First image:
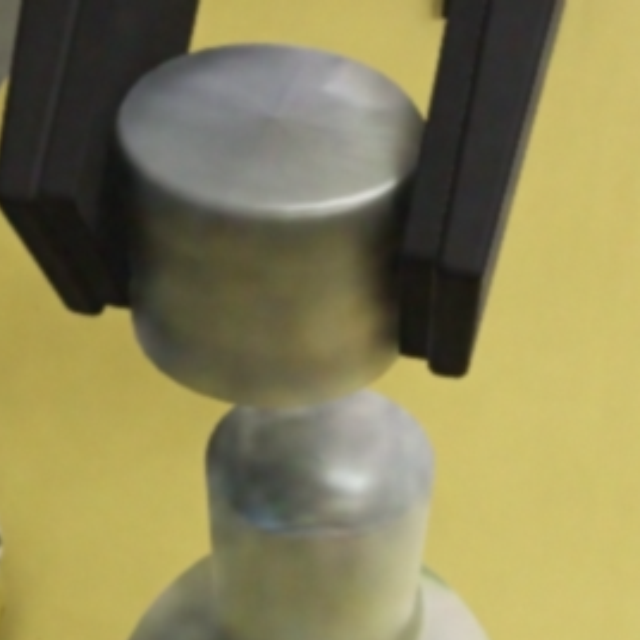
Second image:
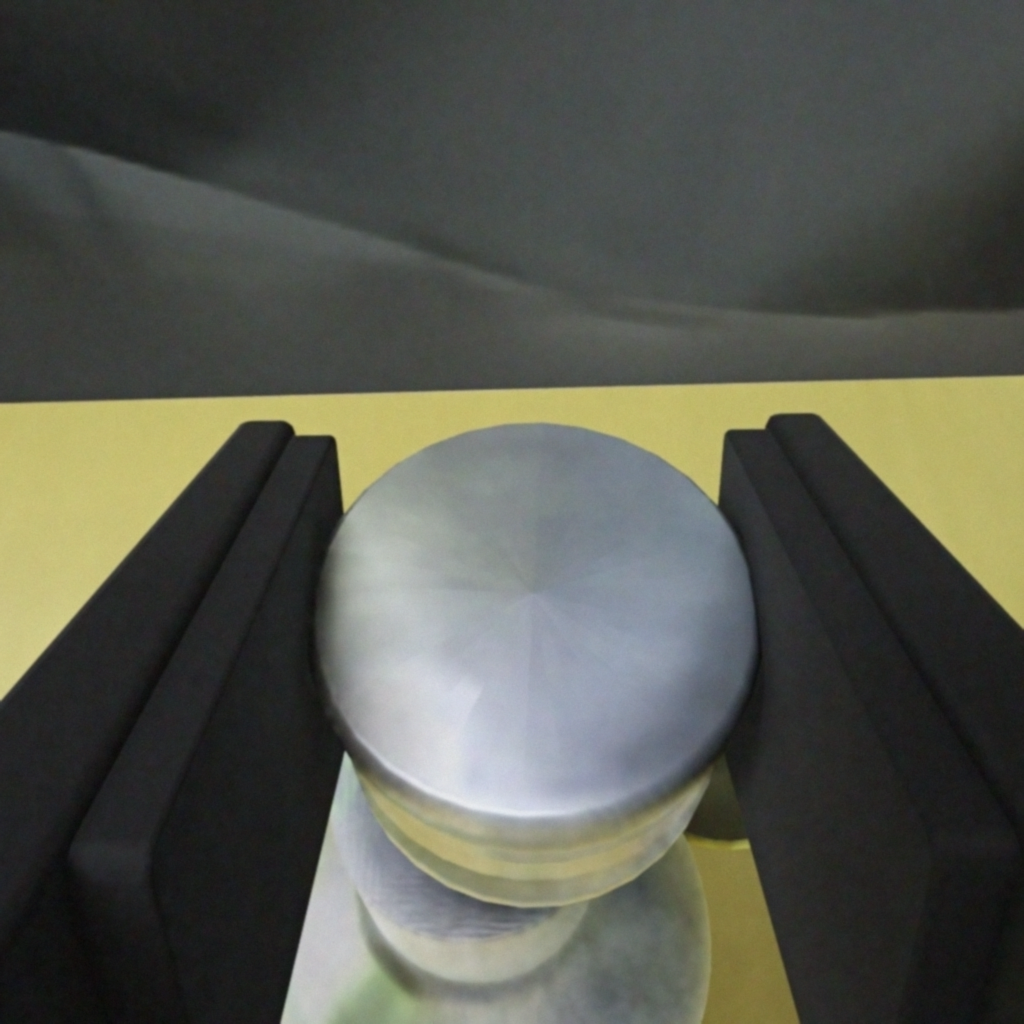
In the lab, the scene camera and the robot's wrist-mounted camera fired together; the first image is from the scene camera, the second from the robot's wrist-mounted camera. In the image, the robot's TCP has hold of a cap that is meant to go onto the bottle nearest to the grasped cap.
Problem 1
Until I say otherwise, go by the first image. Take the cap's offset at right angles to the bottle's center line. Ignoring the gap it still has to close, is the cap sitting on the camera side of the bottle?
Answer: No
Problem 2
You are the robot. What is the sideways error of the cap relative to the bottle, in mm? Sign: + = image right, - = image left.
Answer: -6 mm
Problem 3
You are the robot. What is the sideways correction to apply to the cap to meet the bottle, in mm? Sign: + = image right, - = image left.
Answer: +6 mm
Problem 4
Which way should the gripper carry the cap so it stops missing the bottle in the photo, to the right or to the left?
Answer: It should carry it to the right.
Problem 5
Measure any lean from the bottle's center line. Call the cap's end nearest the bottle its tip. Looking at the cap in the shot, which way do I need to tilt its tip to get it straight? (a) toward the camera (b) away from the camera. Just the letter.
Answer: b
